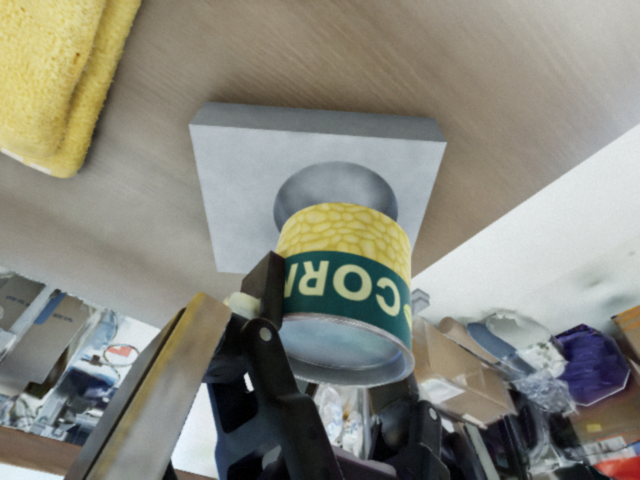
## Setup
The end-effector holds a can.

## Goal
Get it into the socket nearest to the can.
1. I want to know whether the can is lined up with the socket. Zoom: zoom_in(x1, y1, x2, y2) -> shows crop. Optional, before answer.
zoom_in(210, 100, 510, 400)
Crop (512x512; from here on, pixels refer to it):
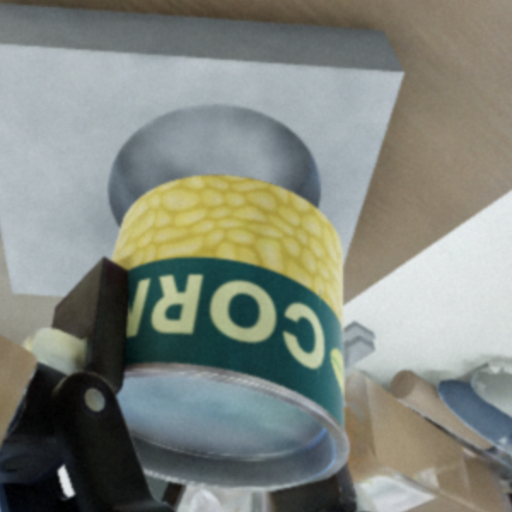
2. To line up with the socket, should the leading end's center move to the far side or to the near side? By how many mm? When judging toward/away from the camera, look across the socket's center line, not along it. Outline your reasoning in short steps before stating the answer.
Leading end at (228, 253), socket at (213, 198)
Gap along the axis ≈ 25.3 mm
Pushed straight in, it lands at (227, 200)
Its miss has a component of 1.4 px to the far side
Scale that way ≈ 2.47 px/mm
Offset = 1.4 / 2.47 = 0.6 mm
So: near side, 0.6 mm
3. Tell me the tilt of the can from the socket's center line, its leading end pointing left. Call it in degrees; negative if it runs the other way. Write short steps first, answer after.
Leading end at (228, 253)
50 mm back along its center line: (204, 416)
If it were straight, that would be at (231, 403)
The difference has a component of 27.0 px left
At about 4.3 px/mm, that's 27.0 / 4.3 = 6.3 mm
Its tail end leans asin(6.3 / 50) = 7° that way, so its leading end points right
So: -7
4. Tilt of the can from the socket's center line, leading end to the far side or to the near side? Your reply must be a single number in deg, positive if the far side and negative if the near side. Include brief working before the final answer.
If it were straight, the can would be seen about 43° from end-on
It's seen about 51° from end-on
Its tail end leans 51 - 43 = 8° to the far side, so its leading end points to the near side
So: -8
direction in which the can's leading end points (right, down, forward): [0.16, -0.76, 0.63]
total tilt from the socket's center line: 11°
